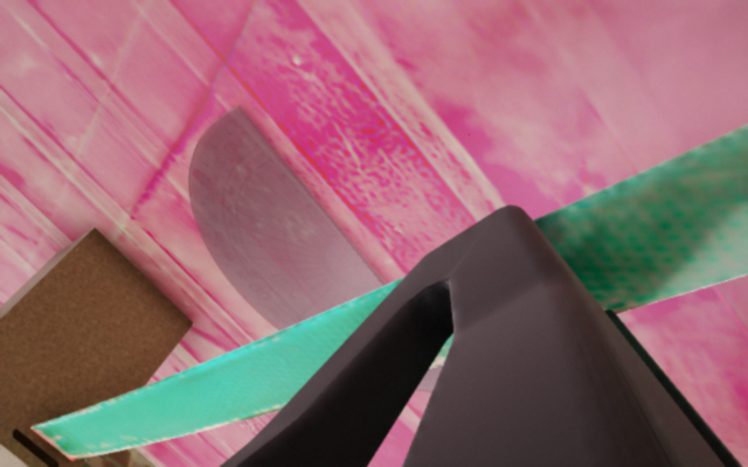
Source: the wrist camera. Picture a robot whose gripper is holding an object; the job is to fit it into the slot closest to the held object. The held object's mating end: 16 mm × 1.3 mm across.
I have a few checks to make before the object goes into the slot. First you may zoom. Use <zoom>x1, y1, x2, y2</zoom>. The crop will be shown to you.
<zoom>0, 307, 160, 467</zoom>
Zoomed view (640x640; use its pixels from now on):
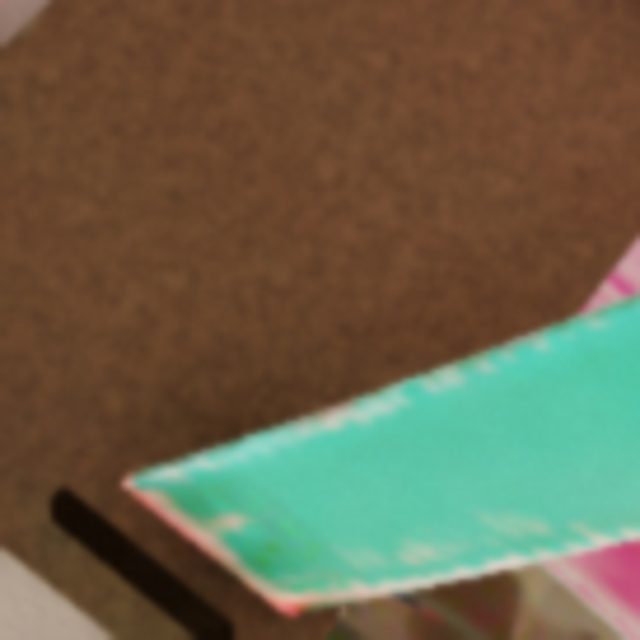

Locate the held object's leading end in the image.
[208, 545]

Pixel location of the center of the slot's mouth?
[144, 573]

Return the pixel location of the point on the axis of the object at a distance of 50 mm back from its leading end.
[482, 441]

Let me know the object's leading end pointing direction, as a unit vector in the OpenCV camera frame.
[-0.63, 0.32, 0.71]

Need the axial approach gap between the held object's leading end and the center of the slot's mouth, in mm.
2.5 mm

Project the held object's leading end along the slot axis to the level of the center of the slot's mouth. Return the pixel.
[196, 548]

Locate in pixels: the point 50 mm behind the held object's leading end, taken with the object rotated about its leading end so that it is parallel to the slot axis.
[508, 491]

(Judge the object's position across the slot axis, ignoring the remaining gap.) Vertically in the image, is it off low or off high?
High

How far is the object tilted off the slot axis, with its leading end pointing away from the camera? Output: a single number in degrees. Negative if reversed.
+1.4

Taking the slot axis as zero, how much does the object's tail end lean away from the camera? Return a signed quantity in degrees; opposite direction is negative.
-1.4

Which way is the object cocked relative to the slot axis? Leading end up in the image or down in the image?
Down

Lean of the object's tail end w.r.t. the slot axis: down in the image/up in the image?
Up

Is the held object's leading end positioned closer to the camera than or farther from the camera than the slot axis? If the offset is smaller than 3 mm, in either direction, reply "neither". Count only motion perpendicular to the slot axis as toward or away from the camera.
Farther

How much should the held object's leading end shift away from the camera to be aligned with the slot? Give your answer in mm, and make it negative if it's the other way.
-3.7
